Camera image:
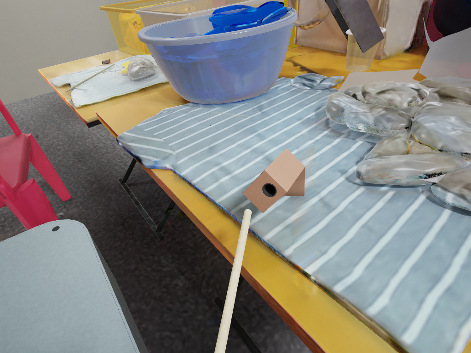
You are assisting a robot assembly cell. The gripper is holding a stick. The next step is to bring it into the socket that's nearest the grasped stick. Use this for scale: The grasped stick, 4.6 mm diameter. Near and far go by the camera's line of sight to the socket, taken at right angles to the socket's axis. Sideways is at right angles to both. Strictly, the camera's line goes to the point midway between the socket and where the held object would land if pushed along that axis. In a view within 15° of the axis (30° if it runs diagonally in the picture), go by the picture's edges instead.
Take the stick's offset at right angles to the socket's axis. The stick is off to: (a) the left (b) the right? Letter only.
a
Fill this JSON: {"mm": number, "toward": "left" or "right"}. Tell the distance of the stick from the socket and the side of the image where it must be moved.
{"mm": 1.9, "toward": "right"}
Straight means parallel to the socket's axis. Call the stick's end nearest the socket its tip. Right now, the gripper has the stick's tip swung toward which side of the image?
Left
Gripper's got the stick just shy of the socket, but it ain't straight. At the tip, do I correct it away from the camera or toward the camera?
Away
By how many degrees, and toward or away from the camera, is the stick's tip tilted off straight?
10 degrees, toward the camera.
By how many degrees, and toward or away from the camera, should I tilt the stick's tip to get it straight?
10 degrees, away from the camera.
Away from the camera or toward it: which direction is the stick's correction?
Toward the camera.
